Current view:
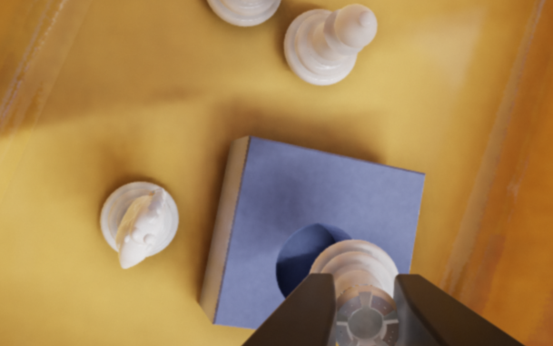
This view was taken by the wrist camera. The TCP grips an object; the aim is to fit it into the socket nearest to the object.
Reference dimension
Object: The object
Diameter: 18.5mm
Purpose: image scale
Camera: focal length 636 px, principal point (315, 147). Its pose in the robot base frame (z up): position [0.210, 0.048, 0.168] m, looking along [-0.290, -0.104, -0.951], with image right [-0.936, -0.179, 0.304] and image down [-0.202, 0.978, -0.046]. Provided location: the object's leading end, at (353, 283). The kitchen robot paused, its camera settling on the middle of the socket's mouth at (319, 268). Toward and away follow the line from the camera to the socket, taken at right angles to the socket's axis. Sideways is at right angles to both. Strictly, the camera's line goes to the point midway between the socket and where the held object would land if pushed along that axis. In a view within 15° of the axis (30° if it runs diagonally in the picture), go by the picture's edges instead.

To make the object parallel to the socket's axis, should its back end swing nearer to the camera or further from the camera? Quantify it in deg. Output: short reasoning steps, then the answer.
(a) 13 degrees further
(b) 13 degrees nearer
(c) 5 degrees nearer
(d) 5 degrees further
Leading end at (353, 283)
20 mm back along its center line: (362, 312)
If it were straight, that would be at (394, 301)
The difference has a component of 24.3 px nearer to the camera
At about 5.31 px/mm, that's 24.3 / 5.31 = 4.6 mm
Its back end leans asin(4.6 / 20) = 13° that way, so its leading end points further from the camera
Answer: a

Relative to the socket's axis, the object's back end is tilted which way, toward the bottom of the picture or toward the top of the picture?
down

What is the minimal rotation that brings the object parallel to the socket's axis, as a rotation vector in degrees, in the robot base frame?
[8, -16, 0]

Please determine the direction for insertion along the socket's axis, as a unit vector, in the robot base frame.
[0.00, 0.00, -1.00]

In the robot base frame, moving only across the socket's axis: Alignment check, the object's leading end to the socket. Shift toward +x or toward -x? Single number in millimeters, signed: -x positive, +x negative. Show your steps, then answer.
Move toward the bottom of the picture ≈ -0.1 mm, along [0.24, 0.97, 0.00]
Move further from the camera ≈ -0.4 mm, along [-0.97, 0.24, 0.00]
x: -0.1 × 0.24 + -0.4 × -0.97 = 0.4 mm
Answer: -0.4

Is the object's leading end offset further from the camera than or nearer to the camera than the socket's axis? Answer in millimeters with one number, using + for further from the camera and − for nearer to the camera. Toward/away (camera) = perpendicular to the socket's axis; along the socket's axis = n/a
+0.4

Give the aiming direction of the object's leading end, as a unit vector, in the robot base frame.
[-0.27, -0.13, -0.95]

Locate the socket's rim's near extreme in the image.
(279, 250)

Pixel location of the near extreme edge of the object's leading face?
(312, 263)

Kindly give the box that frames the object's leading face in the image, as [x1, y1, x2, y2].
[307, 238, 398, 328]

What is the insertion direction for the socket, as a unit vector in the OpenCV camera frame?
[-0.30, 0.05, 0.95]

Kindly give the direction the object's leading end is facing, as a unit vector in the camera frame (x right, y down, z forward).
[-0.02, -0.03, 1.00]

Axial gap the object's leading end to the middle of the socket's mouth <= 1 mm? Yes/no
no

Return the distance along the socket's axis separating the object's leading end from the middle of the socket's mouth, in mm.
21.1 mm

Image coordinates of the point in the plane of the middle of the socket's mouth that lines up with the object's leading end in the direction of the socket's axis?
(320, 269)

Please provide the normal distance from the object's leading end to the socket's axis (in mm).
0.4 mm
